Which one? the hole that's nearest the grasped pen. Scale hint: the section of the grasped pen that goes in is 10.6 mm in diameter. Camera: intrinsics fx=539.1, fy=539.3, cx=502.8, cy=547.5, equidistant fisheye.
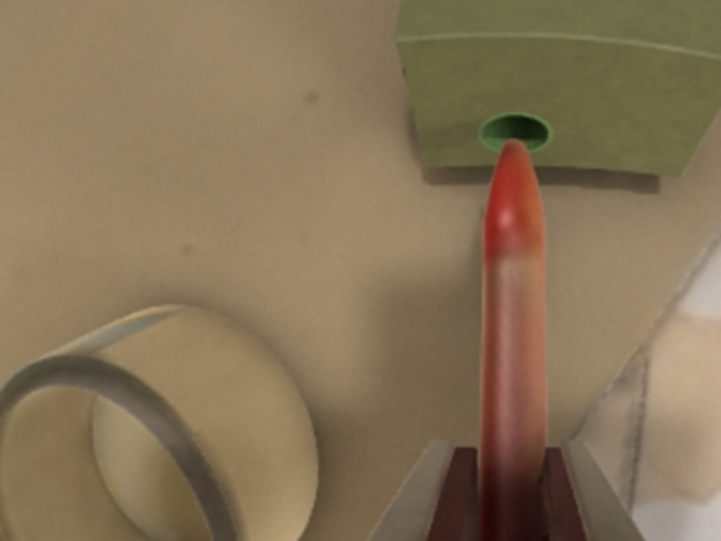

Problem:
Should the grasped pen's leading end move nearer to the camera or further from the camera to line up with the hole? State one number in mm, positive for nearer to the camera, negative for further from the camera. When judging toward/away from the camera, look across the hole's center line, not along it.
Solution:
-6.4

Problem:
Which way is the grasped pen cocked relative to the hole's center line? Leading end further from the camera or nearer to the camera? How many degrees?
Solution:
8 degrees further

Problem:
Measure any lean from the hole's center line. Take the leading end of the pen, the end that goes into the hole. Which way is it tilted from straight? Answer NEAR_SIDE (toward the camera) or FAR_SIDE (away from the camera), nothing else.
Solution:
FAR_SIDE
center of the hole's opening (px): (515, 134)
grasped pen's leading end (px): (514, 146)
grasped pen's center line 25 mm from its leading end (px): (514, 252)
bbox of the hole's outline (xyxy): [482, 115, 549, 152]
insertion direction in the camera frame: [0.00, -0.99, -0.11]
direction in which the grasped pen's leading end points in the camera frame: [0.01, -1.00, 0.02]
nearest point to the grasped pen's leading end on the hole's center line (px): (515, 164)
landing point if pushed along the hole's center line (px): (513, 115)
